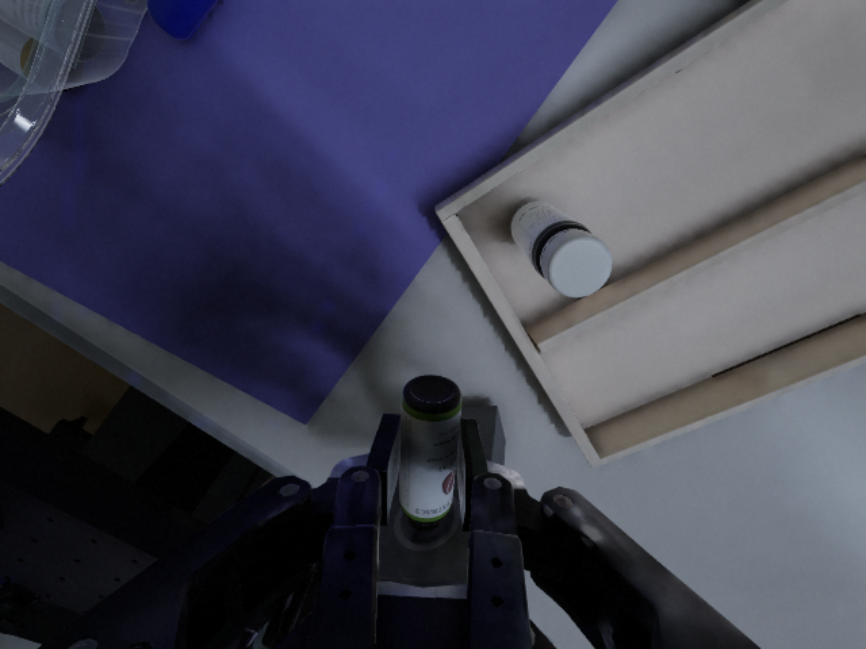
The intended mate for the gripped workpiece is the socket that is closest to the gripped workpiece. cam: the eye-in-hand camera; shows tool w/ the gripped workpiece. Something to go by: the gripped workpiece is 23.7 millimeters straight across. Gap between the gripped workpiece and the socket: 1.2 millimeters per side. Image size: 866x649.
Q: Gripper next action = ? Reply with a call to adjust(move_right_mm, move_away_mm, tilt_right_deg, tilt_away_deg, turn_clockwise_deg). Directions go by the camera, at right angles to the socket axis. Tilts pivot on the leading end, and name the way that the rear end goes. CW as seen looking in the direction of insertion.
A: adjust(0.8, 1.9, -17, 6, 0)
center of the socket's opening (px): [427, 517]
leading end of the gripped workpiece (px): [424, 515]
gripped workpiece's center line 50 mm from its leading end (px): [429, 430]
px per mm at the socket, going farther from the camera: 1.8
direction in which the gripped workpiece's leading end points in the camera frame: [-0.05, 0.90, 0.42]
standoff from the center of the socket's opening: 0.38 cm
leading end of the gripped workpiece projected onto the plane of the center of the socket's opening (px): [426, 521]
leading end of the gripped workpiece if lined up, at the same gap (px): [425, 511]
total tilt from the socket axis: 18°
